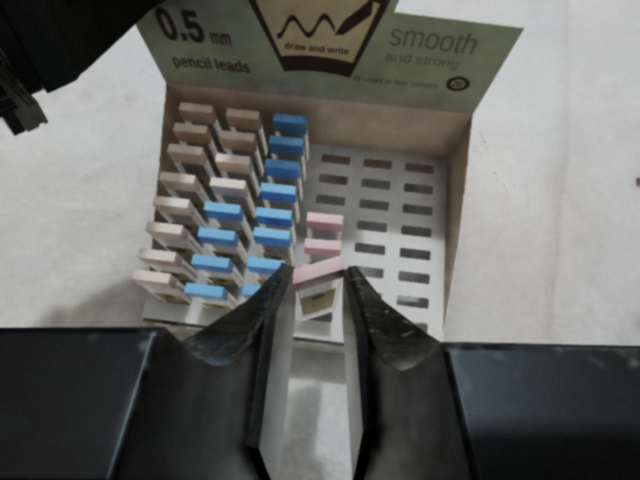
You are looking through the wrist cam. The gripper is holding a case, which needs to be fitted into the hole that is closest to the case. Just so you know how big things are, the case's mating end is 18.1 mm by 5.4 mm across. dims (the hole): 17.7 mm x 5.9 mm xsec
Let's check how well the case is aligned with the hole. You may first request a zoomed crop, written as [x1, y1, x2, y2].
[270, 260, 370, 360]
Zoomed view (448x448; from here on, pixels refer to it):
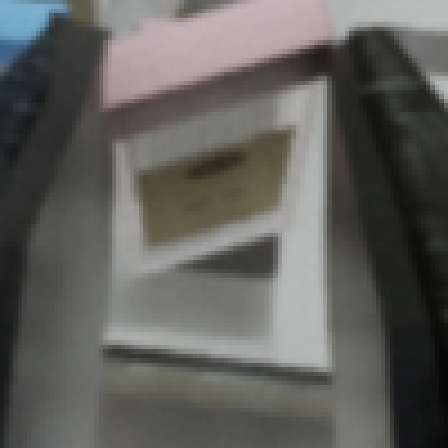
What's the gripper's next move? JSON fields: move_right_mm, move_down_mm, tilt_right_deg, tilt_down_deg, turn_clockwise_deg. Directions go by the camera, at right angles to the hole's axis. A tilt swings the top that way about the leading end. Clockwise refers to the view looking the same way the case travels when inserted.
{"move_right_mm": -0.1, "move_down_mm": -3.2, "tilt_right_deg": -1, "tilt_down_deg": 0, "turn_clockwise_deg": 25}
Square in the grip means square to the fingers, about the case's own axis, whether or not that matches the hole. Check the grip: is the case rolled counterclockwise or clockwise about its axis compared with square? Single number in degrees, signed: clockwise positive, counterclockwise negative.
-19
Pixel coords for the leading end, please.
(205, 232)
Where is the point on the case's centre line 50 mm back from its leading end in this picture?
(207, 121)
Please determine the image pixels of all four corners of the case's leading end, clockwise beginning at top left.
(118, 233), (276, 184), (292, 230), (132, 281)
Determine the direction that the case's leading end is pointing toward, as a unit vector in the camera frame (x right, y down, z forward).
[-0.01, 0.34, 0.94]
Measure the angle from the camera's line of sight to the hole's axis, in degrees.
10°
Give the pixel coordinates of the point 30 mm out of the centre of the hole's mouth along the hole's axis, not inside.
(204, 199)
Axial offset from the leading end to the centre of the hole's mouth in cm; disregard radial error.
Hard to tell from nearly end-on: probably 0.8 to 3.4 cm. A look from the side would settle it.
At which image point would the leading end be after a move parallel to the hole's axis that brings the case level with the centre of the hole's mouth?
(207, 275)
